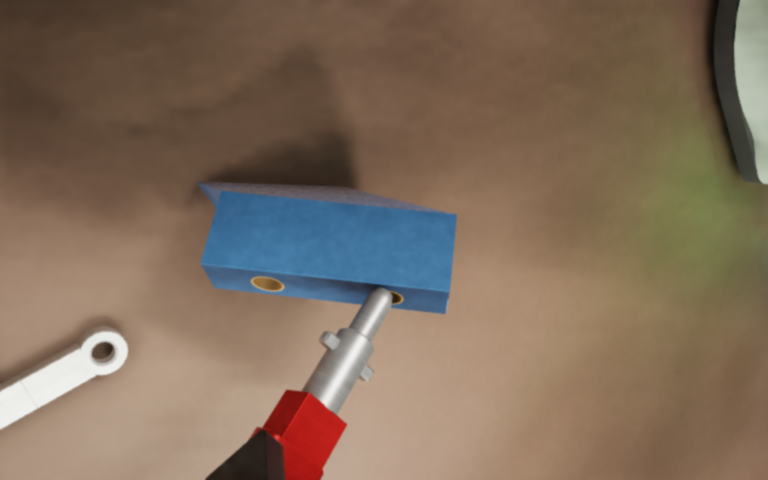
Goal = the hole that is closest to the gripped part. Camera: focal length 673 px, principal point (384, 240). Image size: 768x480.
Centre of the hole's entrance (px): (386, 297)
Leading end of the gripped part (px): (384, 292)
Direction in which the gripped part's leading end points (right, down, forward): [0.46, -0.74, 0.49]
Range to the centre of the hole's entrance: 21.4 cm
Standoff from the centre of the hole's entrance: 1 mm
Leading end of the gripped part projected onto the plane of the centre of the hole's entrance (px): (385, 289)
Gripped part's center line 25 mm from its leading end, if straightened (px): (373, 370)
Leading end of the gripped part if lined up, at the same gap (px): (386, 300)
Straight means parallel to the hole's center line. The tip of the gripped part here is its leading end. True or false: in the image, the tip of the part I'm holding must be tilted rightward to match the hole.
False
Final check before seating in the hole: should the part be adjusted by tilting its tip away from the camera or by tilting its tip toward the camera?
It should be adjusted by tilting its tip 3° toward the camera.
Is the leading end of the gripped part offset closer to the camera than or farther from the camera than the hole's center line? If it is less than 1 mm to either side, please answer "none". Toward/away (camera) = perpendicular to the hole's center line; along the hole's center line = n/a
Closer
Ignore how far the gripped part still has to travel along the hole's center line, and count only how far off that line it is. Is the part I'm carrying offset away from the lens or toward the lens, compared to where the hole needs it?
It's offset toward the lens.
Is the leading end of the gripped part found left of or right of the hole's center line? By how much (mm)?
1 mm left
